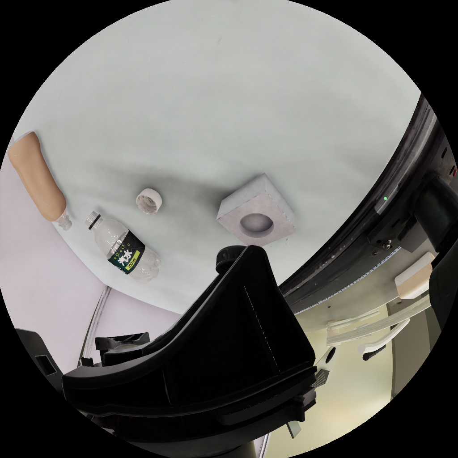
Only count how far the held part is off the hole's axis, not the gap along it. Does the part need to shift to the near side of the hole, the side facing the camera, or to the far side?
far
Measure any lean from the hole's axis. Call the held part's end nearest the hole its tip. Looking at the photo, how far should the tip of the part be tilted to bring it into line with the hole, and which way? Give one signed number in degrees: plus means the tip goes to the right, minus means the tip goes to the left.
8°
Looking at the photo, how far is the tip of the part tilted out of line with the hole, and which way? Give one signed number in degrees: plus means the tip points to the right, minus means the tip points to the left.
-8°
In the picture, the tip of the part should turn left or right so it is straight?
right
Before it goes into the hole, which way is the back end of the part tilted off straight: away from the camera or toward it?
The back end is tilted 6° away from the camera.
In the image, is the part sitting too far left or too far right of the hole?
Left
